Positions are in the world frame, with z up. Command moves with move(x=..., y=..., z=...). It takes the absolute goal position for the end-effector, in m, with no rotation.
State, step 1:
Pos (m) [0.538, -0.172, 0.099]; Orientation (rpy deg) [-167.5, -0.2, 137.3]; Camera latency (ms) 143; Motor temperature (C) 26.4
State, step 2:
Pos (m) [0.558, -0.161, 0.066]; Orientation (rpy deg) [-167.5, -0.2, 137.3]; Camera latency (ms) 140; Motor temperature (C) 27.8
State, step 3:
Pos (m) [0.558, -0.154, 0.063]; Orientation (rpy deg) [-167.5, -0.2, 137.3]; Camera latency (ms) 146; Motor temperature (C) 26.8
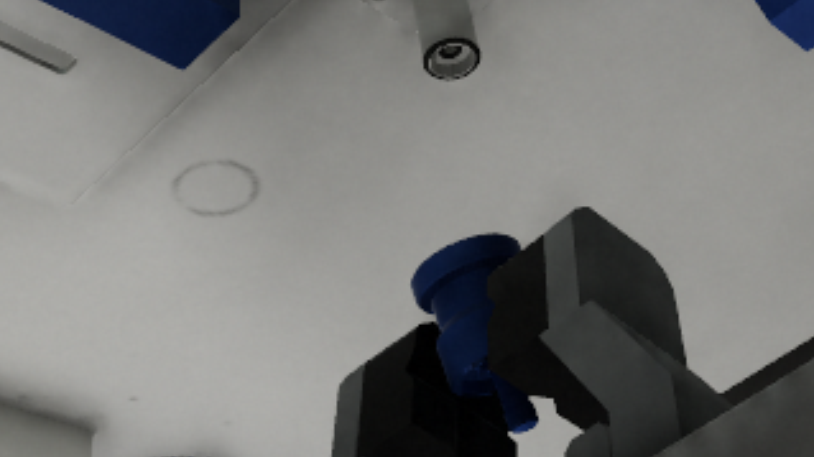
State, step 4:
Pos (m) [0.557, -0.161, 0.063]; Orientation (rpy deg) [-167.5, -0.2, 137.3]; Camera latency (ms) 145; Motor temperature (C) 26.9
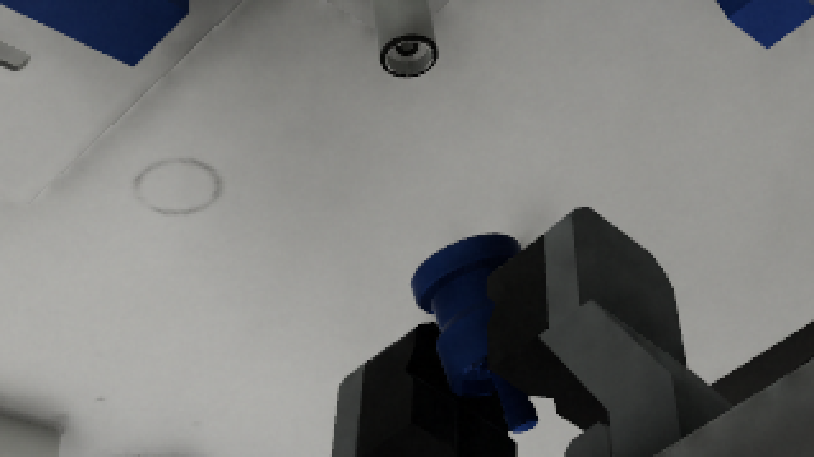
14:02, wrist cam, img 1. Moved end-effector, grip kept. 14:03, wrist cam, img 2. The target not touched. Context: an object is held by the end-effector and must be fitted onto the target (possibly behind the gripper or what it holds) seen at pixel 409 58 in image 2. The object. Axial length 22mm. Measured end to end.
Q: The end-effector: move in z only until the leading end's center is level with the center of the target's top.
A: move(x=0.557, y=-0.161, z=0.030)

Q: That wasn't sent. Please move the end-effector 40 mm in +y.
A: move(x=0.557, y=-0.121, z=0.063)
